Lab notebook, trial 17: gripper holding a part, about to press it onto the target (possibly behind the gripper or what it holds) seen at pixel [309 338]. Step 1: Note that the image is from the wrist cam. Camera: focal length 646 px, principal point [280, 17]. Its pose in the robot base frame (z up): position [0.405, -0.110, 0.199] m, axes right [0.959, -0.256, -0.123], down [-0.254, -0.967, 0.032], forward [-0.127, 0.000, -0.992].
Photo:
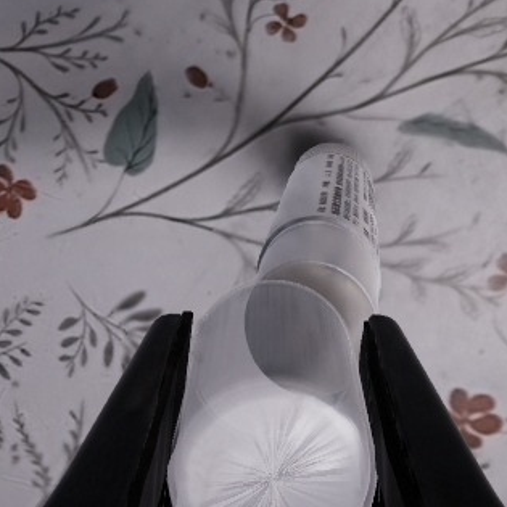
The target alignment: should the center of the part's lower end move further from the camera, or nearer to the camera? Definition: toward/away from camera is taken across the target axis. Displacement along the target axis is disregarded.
nearer

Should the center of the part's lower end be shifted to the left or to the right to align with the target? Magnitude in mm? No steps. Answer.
right, 5.2 mm

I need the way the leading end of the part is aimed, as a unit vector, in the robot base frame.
[-0.13, 0.03, -0.99]

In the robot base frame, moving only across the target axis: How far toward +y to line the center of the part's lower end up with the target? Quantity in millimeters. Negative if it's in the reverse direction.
-1.1

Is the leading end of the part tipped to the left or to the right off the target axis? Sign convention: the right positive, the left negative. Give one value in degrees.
-8

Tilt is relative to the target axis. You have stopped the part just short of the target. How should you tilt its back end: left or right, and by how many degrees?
Left, 8°

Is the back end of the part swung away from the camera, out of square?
No

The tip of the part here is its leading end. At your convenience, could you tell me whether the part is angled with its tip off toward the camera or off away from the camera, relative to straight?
Away

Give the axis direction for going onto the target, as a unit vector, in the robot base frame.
[0.00, 0.00, -1.00]
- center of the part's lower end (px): [272, 360]
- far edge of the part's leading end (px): [256, 440]
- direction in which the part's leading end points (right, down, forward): [-0.02, -0.03, 1.00]
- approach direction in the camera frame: [0.12, -0.03, 0.99]
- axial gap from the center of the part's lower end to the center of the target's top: 6.7 mm
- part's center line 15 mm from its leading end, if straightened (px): [256, 423]
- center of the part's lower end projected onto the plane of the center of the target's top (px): [277, 338]
